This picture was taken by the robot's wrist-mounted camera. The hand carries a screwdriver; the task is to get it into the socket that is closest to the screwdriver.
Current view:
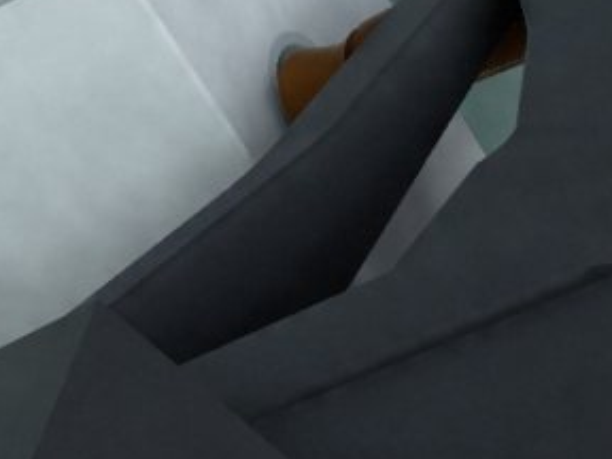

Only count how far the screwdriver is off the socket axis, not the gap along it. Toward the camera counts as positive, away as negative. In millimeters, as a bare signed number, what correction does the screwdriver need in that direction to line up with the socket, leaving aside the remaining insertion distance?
-8.2
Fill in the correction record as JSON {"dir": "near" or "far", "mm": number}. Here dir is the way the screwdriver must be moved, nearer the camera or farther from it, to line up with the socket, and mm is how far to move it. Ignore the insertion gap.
{"dir": "far", "mm": 8.2}
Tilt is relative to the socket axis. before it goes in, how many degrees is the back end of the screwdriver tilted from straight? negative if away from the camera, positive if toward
+12°
